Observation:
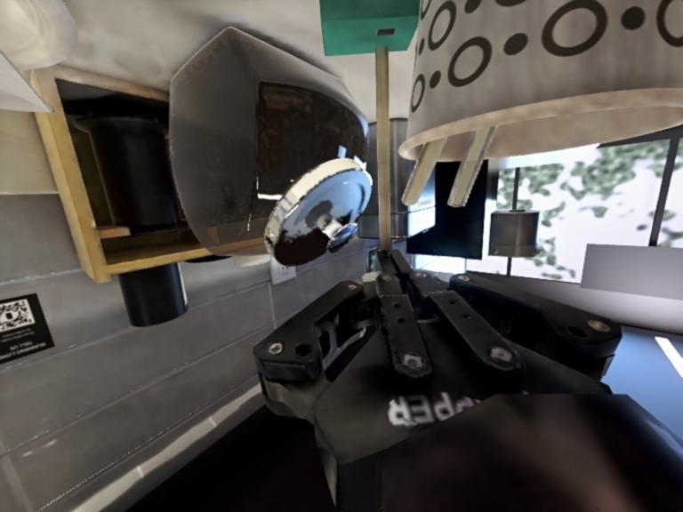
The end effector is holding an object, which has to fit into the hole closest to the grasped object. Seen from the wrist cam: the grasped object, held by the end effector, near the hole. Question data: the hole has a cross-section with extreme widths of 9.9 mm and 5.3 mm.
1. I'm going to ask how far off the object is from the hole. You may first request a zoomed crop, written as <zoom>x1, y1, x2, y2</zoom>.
<zoom>340, 10, 440, 110</zoom>
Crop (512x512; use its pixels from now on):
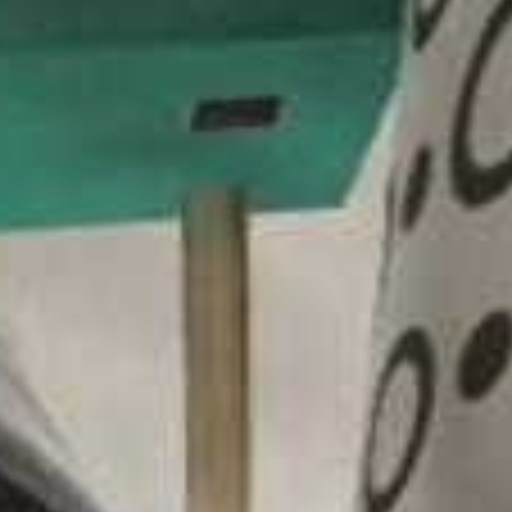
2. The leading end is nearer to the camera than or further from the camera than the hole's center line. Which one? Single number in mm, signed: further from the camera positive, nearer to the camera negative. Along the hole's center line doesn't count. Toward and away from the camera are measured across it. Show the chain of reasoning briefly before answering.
Leading end at (214, 192), hole at (237, 113)
Gap along the axis ≈ 5.5 mm
Pushed straight in, it lands at (213, 135)
Its miss has a component of 17.4 px further from the camera
Scale that way ≈ 5.58 px/mm
Offset = 17.4 / 5.58 = 3.1 mm
Answer: 3.1
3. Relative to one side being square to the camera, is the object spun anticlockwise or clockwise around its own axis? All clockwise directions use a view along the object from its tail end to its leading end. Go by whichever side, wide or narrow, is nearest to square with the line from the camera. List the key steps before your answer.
Across its leading end, its midline runs from (182, 193) to (247, 191)
Square to the camera, that would run from (181, 197) to (247, 187)
So it's rolled about 12° clockwise
Answer: clockwise
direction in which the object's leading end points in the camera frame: [-0.06, -0.97, -0.22]
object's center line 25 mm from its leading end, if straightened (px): (220, 440)
